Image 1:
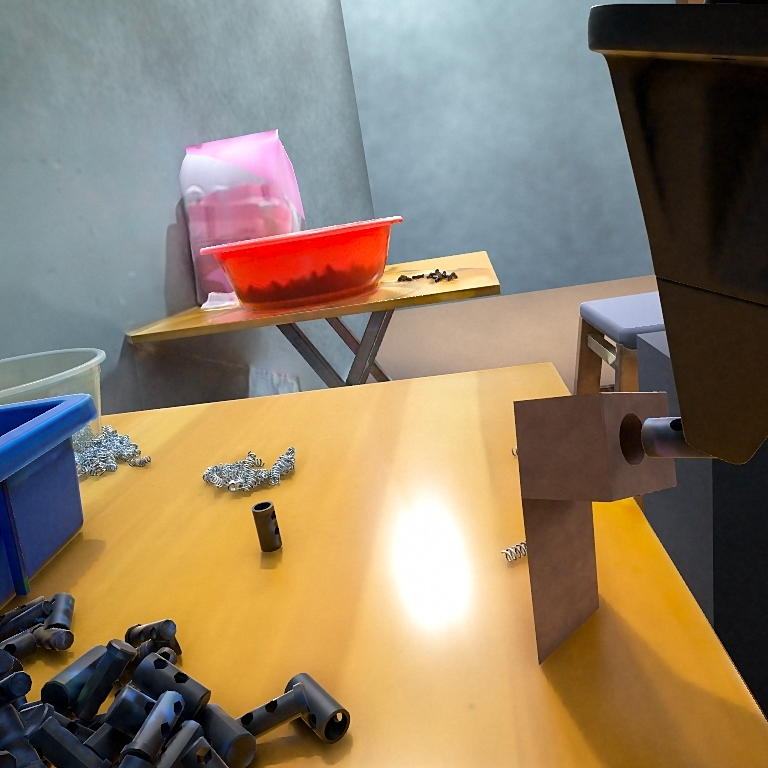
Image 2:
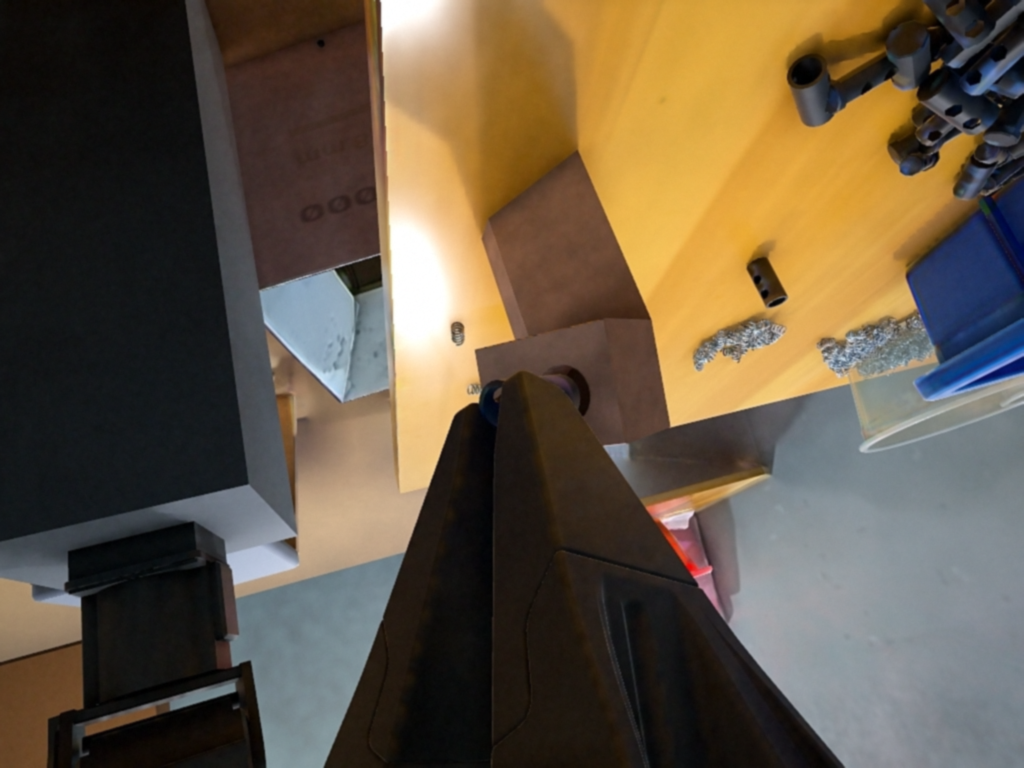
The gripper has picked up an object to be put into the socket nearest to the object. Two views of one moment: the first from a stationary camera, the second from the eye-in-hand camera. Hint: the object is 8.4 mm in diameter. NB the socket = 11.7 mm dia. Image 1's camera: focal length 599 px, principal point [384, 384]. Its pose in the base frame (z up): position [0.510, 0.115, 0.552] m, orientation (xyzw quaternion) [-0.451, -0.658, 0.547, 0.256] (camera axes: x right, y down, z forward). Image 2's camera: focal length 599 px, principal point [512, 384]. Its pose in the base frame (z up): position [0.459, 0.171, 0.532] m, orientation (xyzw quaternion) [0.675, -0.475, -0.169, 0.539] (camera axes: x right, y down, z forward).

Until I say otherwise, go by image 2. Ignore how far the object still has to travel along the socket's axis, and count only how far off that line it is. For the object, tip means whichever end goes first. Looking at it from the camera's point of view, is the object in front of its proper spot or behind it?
front
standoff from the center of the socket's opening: 5 mm
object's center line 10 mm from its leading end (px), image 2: [528, 401]
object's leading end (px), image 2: [561, 397]
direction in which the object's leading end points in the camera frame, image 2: [0.63, -0.06, 0.77]
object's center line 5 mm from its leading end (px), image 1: [672, 437]
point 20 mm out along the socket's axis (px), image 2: [503, 406]
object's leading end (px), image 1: [648, 437]
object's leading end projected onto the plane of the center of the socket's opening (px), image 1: [627, 438]
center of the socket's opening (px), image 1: [632, 439]
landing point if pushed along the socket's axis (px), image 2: [574, 394]
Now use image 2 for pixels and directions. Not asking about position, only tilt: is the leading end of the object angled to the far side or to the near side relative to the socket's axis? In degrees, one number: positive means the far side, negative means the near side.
-5
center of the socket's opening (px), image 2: [562, 395]
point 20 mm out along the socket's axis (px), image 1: [729, 436]
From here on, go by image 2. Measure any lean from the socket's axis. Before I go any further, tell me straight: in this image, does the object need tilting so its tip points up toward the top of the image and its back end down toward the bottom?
Yes
